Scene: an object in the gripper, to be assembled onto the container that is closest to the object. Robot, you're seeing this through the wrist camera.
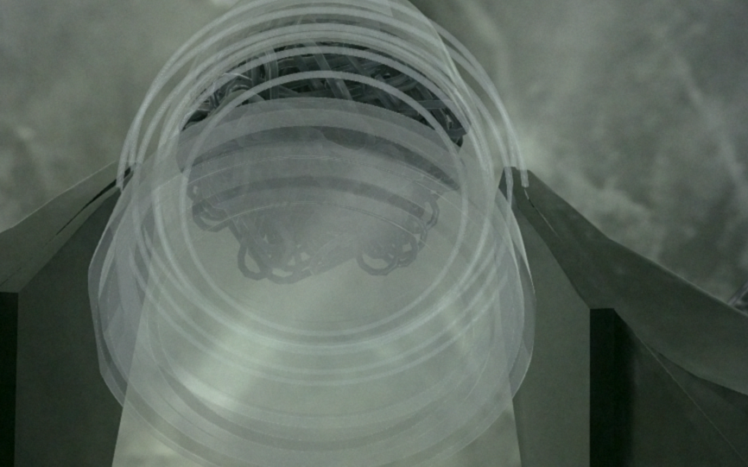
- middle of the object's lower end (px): (316, 283)
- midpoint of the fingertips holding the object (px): (322, 158)
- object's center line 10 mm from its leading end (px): (312, 329)
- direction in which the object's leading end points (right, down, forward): [0.00, -0.53, 0.85]
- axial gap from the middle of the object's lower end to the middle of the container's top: 6.1 mm
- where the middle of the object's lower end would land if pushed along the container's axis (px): (316, 263)
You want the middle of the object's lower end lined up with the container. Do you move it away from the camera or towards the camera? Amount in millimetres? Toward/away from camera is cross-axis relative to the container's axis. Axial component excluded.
8.0 mm towards
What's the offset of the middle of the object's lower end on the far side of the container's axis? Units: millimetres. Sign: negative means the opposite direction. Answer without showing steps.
8.0
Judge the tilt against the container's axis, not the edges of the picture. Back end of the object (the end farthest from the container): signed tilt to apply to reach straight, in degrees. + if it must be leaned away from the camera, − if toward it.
-10°
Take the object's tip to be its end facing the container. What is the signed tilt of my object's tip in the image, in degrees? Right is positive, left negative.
3°
